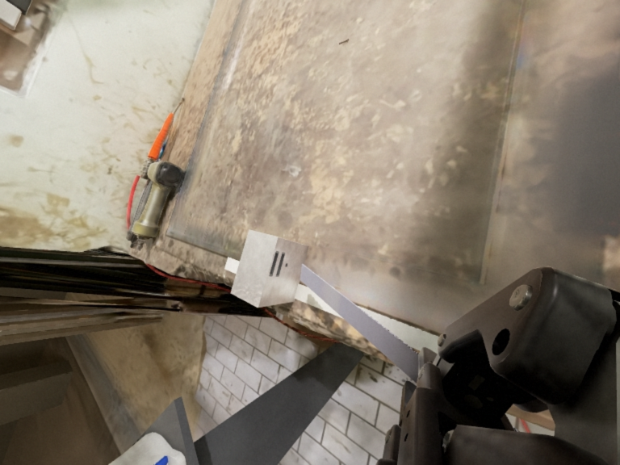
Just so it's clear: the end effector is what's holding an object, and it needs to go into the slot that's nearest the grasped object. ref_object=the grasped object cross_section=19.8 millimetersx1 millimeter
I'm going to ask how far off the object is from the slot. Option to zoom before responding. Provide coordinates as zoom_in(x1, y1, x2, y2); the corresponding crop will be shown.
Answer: zoom_in(230, 220, 370, 360)
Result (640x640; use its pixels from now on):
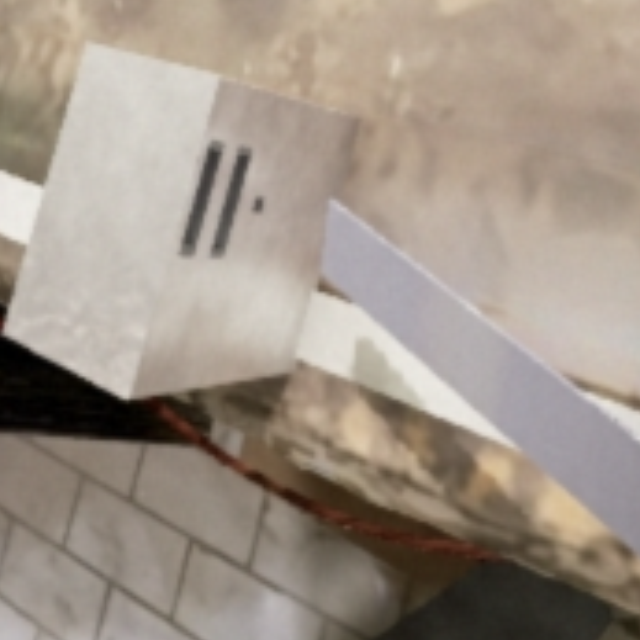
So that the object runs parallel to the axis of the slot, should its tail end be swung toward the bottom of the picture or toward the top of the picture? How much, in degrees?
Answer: 15° up
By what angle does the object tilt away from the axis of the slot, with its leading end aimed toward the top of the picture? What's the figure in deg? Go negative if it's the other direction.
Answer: 15
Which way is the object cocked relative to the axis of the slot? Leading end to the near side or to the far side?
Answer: far side
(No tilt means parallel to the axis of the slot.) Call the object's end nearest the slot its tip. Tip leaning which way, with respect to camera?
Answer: Away from the camera.
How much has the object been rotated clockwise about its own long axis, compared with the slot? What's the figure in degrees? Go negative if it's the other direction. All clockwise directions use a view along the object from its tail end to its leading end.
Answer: -24
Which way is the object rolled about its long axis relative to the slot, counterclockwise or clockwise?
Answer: counterclockwise
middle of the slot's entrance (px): (231, 202)
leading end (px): (326, 236)
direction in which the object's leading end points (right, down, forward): [-0.61, -0.34, 0.72]
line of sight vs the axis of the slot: 53°
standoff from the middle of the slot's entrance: 29.0 mm
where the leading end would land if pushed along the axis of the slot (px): (230, 203)
